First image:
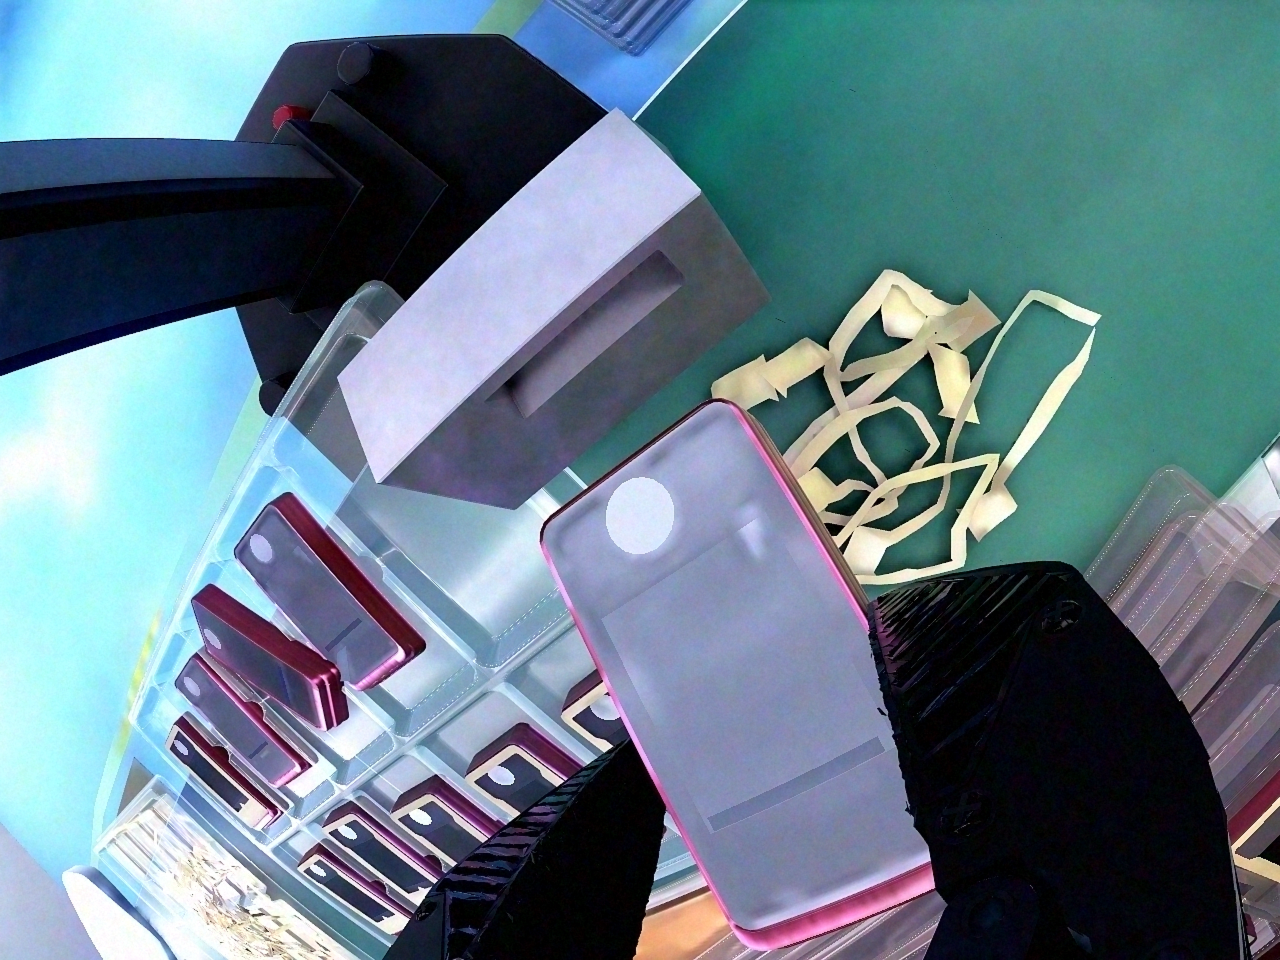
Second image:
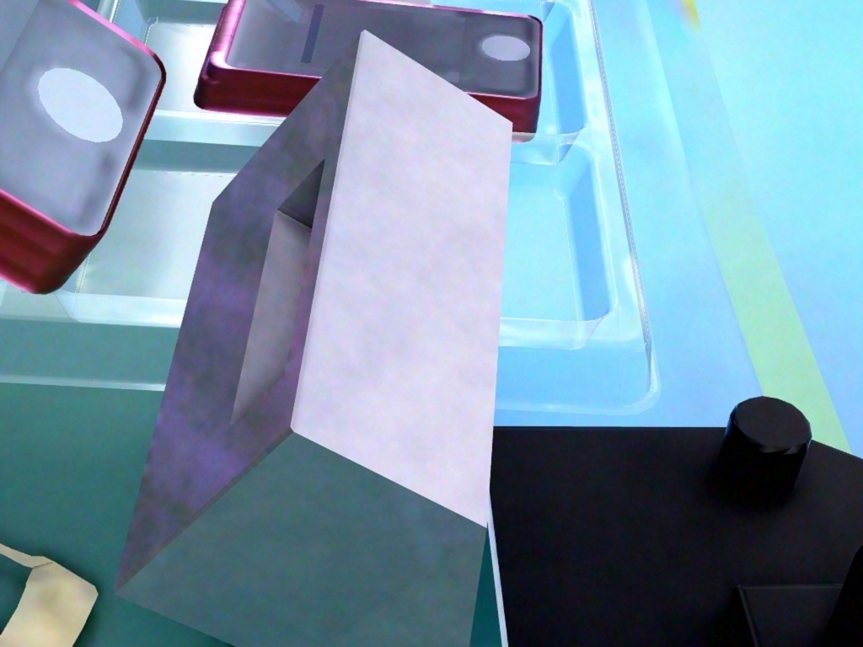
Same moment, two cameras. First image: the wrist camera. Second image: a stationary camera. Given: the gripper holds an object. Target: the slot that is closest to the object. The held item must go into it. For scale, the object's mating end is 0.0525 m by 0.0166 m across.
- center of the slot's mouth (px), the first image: [585, 339]
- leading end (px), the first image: [639, 466]
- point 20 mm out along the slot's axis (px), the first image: [628, 403]
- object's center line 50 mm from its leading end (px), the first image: [752, 675]
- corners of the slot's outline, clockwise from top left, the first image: [482, 403], [659, 247], [688, 280], [524, 420]
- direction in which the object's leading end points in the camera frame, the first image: [-0.44, -0.82, 0.37]
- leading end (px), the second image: [117, 180]
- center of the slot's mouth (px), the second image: [279, 285]
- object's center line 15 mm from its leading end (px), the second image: [39, 132]
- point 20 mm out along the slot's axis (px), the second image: [179, 231]
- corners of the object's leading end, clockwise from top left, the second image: [173, 69], [104, 244], [54, 302], [127, 126]
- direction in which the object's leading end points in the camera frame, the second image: [0.79, 0.50, 0.36]
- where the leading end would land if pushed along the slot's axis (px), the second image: [277, 268]
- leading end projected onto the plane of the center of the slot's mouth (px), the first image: [571, 359]
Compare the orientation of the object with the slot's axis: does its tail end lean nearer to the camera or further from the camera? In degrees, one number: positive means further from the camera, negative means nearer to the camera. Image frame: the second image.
2
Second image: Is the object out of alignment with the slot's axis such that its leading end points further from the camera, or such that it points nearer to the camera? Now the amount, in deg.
nearer, 2 degrees
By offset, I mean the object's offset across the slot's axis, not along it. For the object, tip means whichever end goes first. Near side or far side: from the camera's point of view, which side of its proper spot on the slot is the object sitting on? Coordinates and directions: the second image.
Far side
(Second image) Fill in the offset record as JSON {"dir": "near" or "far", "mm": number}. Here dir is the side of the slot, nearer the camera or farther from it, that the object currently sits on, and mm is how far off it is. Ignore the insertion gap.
{"dir": "far", "mm": 6.0}
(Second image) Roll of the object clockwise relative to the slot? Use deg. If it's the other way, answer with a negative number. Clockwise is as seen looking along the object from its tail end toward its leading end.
-2
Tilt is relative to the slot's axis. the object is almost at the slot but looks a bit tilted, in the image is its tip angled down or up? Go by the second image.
its tip is angled down.
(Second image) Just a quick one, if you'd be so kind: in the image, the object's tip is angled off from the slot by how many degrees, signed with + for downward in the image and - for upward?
+3°
